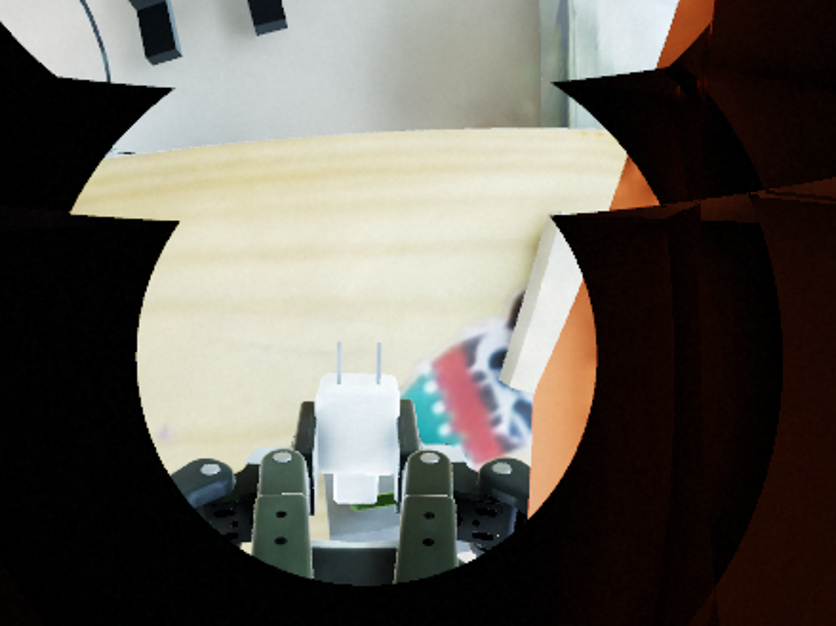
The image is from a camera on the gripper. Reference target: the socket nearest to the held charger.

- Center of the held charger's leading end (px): (355, 499)
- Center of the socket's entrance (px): (375, 501)
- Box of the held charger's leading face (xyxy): [333, 494, 376, 505]
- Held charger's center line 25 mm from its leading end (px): (357, 433)
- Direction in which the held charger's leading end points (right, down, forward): [-0.01, 0.99, 0.12]
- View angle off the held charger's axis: 62.2 deg
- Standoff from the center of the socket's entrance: 0.47 cm
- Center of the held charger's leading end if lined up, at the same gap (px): (374, 490)
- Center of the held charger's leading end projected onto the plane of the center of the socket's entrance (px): (356, 511)
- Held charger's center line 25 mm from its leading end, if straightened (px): (347, 434)

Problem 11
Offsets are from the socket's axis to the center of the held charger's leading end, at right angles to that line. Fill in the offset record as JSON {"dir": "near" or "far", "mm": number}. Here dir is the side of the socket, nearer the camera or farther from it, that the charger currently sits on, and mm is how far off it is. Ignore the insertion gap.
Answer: {"dir": "near", "mm": 6.0}

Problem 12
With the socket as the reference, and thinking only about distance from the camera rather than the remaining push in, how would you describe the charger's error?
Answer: Closer to the camera than the target

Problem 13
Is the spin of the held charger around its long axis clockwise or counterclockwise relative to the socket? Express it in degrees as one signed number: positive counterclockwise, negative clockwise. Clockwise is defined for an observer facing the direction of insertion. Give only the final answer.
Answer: -7.0

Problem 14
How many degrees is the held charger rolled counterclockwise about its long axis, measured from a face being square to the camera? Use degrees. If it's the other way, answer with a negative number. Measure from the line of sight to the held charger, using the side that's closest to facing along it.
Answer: -0.7

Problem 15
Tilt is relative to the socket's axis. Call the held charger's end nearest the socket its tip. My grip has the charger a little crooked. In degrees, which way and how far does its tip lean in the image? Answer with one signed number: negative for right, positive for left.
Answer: 7.8°

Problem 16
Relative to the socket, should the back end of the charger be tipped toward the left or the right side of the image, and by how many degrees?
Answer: Toward the left side, 7.8 degrees
